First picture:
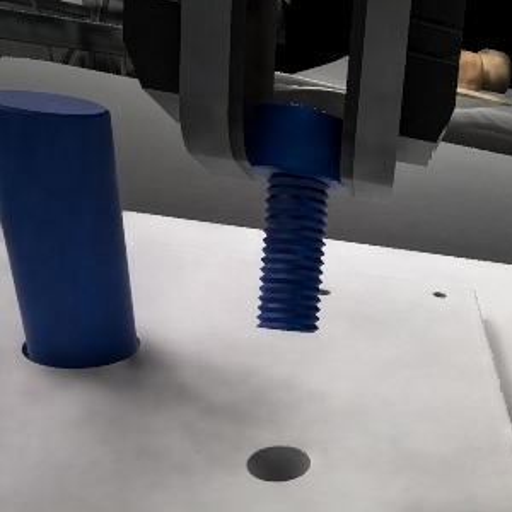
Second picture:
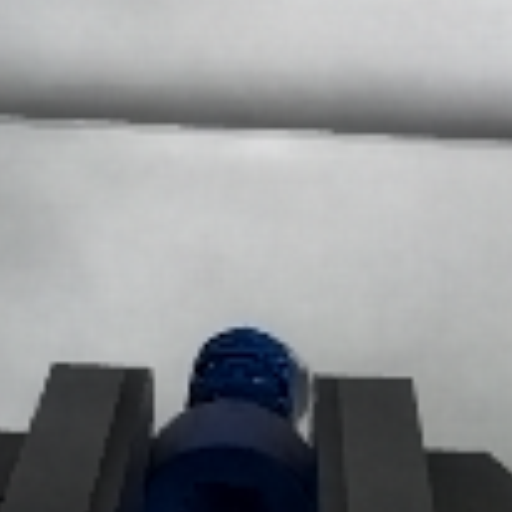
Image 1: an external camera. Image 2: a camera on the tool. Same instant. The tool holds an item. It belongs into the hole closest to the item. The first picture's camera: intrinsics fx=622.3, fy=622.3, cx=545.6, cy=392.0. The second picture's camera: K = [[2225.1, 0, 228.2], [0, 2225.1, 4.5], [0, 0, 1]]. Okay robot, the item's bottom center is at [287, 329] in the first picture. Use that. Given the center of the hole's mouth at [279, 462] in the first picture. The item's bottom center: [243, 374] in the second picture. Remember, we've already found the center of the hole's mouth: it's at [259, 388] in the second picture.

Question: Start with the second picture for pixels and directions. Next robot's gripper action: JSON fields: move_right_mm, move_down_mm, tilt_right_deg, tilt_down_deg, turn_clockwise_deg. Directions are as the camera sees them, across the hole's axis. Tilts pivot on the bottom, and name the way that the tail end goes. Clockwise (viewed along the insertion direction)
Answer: {"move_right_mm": 1.0, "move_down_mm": 0.1, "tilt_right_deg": 2, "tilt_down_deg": -24, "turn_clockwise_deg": 0}
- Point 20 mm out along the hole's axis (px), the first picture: [279, 348]
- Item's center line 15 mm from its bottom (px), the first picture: [296, 219]
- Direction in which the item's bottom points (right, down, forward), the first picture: [-0.12, 0.99, 0.09]
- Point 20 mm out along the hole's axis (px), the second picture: [256, 377]
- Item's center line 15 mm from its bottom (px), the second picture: [234, 451]
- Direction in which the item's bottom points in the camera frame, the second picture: [0.05, -0.21, 0.98]
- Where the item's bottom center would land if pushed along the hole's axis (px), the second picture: [247, 387]
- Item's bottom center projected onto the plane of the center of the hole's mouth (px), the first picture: [286, 463]
